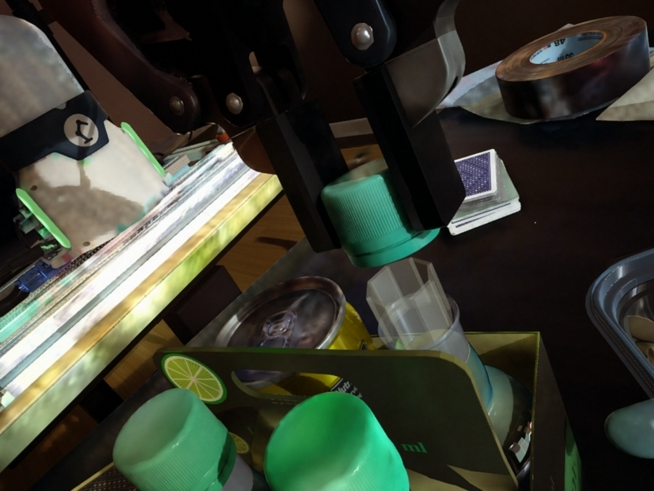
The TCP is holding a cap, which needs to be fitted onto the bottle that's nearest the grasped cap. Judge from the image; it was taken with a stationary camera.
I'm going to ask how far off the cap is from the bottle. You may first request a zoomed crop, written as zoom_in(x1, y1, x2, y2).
zoom_in(310, 130, 510, 330)
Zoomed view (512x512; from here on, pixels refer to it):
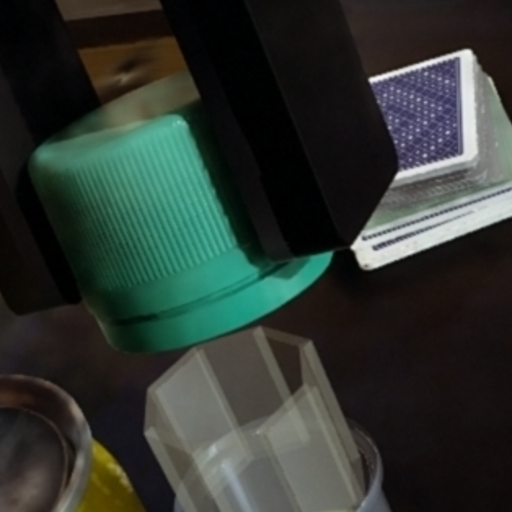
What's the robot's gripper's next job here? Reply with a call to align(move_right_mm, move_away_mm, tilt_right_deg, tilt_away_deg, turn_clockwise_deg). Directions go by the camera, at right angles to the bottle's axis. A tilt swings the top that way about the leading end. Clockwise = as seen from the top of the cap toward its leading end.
align(-3.3, 0.9, -1, -13, 0)
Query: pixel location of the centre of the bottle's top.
(227, 386)
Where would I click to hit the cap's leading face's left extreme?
(107, 341)
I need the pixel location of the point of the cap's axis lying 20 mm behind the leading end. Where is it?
(141, 116)
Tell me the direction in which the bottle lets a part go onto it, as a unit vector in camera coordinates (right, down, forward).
[0.42, 0.78, 0.46]
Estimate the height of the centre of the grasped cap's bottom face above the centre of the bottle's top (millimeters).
11.8 mm
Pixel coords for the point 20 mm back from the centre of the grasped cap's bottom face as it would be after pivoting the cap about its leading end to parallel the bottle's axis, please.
(143, 129)
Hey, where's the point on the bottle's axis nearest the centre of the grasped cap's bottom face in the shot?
(187, 302)
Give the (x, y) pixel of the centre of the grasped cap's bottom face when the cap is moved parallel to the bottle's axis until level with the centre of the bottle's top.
(257, 378)
